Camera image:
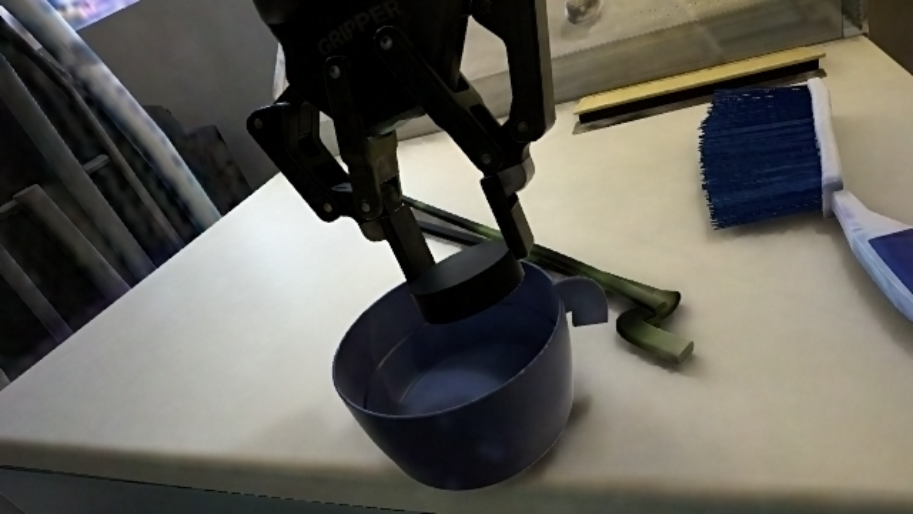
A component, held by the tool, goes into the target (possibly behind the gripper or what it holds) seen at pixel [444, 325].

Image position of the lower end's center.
(473, 294)
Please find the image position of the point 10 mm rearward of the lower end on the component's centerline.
(463, 274)
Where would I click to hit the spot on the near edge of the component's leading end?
(481, 312)
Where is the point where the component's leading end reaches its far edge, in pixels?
(466, 280)
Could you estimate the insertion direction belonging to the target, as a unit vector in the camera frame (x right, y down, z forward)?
[0.32, 0.82, 0.47]
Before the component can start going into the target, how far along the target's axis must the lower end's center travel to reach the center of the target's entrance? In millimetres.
7 mm
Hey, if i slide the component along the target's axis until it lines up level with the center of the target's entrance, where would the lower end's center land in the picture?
(478, 307)
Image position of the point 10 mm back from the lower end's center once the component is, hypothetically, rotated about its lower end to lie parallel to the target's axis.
(466, 276)
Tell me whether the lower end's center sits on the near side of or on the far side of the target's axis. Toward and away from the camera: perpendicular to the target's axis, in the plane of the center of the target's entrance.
far side
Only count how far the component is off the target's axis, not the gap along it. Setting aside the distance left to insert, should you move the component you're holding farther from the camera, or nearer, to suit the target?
Nearer
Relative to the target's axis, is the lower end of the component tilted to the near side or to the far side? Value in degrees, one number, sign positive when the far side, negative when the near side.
-14
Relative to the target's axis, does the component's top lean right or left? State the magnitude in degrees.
left, 4°
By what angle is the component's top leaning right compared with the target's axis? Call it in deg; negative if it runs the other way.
-4
